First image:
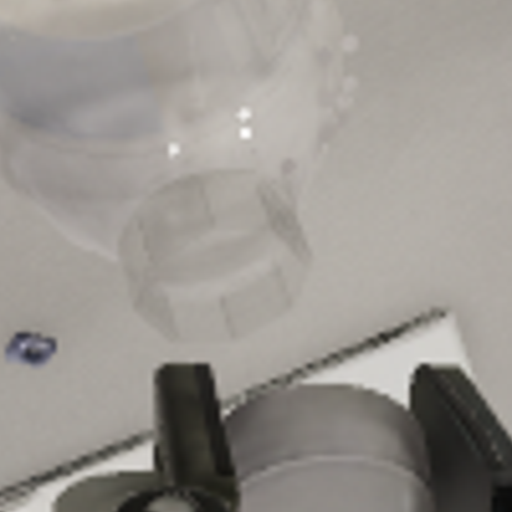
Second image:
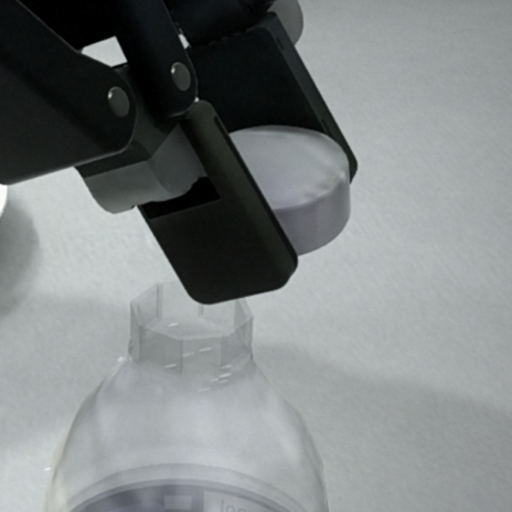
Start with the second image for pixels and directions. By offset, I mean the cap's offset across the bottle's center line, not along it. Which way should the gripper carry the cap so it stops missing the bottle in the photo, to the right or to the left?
It should carry it to the left.
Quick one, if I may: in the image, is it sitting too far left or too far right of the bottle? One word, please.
right
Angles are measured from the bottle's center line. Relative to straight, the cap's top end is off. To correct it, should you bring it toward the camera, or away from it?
away
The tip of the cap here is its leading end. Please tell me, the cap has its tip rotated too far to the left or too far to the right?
Too far to the right.
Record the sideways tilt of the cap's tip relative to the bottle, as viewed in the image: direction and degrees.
Right, 6°
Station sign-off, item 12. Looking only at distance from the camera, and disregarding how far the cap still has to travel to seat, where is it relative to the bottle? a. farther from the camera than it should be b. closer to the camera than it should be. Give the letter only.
a
